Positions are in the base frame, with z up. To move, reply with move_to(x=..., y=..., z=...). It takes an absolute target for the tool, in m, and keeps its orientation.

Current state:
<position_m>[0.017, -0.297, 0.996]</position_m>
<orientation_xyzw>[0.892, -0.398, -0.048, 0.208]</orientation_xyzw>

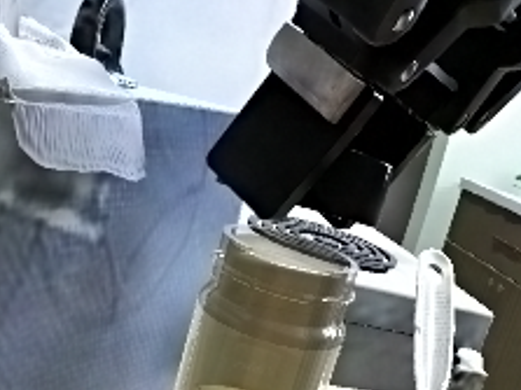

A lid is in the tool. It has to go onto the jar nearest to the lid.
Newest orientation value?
[0.892, -0.398, -0.048, 0.208]
